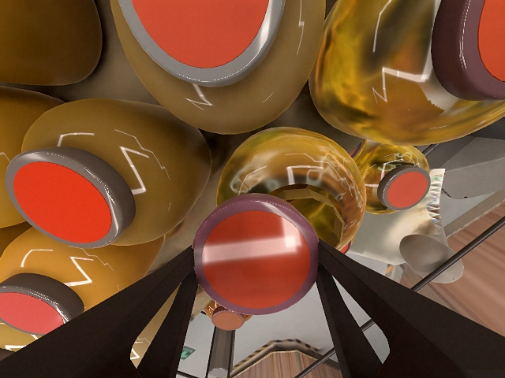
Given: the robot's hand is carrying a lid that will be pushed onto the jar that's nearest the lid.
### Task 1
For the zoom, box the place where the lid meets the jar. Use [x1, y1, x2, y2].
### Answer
[100, 78, 400, 378]
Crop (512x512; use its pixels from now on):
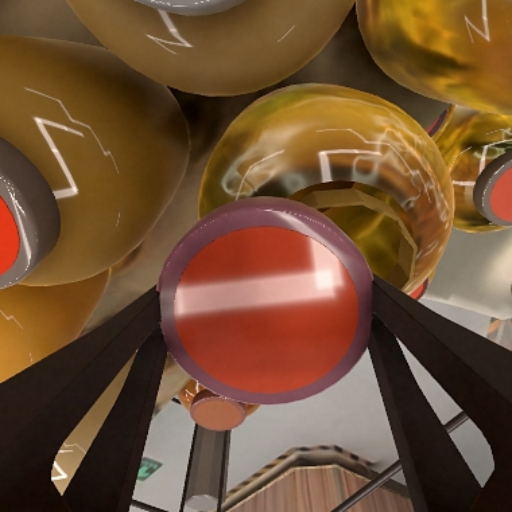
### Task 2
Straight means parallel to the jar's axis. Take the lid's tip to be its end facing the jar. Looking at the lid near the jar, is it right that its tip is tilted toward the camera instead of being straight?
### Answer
No
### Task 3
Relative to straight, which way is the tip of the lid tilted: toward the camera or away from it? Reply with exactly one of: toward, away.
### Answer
away
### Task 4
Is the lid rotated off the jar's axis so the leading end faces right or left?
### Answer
Left
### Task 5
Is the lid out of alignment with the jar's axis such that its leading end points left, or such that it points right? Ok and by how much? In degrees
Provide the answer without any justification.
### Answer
Left, 3 degrees
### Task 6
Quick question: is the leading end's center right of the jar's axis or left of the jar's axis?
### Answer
Left
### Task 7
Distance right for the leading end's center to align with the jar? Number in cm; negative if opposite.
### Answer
2.95
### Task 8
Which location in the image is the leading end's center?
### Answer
(265, 290)
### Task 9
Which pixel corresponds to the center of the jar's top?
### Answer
(339, 269)
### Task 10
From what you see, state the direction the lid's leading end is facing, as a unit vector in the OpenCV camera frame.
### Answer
[0.01, -0.18, 0.98]
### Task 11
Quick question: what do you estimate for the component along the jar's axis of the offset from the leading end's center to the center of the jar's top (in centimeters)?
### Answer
1.16 cm
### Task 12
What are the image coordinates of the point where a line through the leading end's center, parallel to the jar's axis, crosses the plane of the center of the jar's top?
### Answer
(265, 270)
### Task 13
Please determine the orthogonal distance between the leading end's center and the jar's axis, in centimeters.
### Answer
3.00 cm
